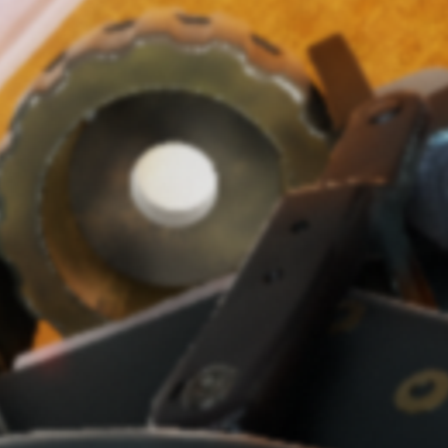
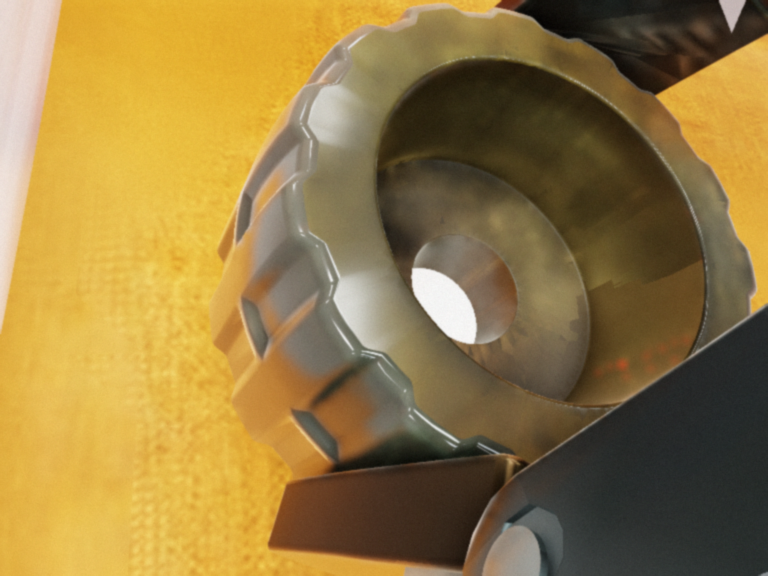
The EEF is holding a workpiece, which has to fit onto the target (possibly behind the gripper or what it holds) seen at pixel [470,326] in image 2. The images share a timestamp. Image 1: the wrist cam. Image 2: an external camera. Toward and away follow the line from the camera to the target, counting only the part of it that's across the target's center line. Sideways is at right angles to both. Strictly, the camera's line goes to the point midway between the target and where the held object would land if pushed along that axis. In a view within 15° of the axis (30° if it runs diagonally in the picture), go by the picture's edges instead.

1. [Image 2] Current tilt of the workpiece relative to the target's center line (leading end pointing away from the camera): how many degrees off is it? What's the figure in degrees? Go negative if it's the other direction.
-1
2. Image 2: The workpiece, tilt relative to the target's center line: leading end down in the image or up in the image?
up
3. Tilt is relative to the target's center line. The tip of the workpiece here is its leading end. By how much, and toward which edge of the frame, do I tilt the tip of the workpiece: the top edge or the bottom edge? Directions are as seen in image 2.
2° toward the bottom edge
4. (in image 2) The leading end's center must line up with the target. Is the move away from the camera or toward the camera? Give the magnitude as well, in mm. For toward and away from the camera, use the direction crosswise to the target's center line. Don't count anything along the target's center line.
away, 7.4 mm
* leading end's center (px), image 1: (177, 170)
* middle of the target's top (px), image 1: (214, 195)
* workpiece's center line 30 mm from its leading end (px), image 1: (167, 213)
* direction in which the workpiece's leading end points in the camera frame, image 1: [0.14, -0.12, 0.98]
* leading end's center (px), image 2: (426, 319)
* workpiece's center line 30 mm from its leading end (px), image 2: (546, 222)
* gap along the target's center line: 3.3 mm
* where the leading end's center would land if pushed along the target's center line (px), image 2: (417, 327)
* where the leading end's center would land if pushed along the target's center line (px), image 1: (178, 166)
